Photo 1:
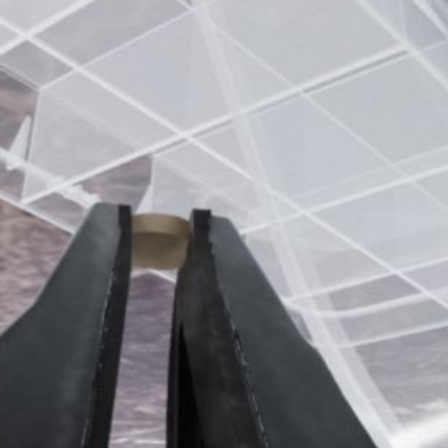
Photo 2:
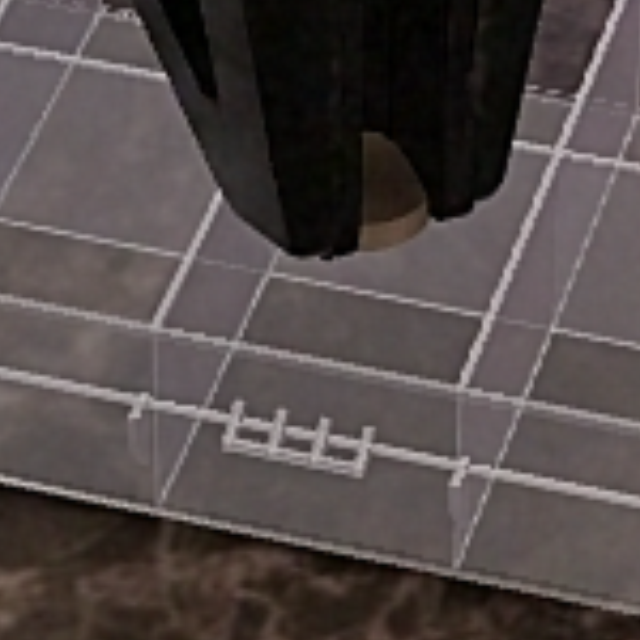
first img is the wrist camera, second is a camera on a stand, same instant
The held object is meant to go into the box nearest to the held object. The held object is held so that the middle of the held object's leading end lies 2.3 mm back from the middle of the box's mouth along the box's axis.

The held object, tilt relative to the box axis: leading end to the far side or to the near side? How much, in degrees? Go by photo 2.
1 deg to the near side
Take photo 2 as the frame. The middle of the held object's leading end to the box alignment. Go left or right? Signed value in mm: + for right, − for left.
0
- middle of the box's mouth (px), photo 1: (161, 208)
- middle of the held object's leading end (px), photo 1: (158, 223)
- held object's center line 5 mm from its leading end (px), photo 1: (155, 256)
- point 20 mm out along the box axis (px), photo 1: (150, 345)
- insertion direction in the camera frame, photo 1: [0.06, -0.91, 0.42]
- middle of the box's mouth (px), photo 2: (360, 239)
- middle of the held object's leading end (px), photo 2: (358, 219)
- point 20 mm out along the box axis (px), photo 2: (363, 43)
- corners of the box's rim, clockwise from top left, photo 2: (270, 99), (553, 153), (456, 387), (159, 328)
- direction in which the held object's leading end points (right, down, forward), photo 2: [-0.02, 0.79, 0.61]
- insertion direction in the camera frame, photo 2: [-0.03, 0.79, 0.62]
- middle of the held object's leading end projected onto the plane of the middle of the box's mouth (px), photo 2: (358, 241)
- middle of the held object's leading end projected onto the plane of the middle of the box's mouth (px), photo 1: (159, 208)
